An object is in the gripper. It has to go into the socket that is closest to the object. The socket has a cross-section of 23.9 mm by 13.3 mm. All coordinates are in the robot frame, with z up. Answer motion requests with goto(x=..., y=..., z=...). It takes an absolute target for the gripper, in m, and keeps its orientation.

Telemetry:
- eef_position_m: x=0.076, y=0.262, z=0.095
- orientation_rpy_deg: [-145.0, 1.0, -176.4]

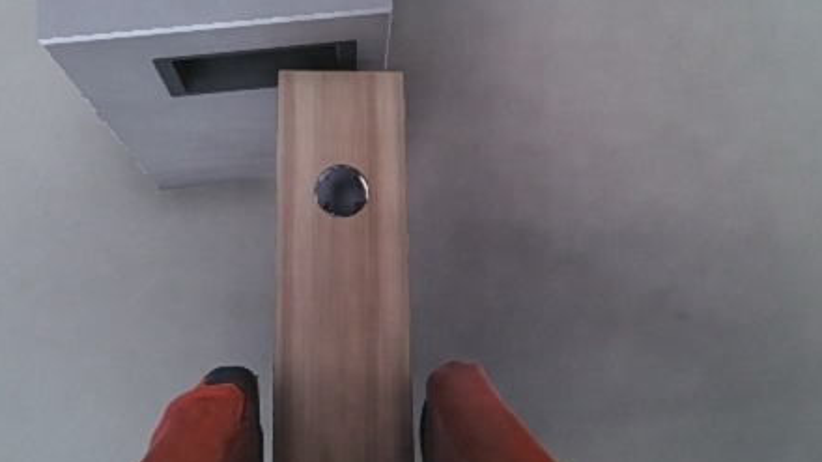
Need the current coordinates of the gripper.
x=0.076, y=0.262, z=0.095
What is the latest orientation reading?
[-145.0, 1.0, -176.4]
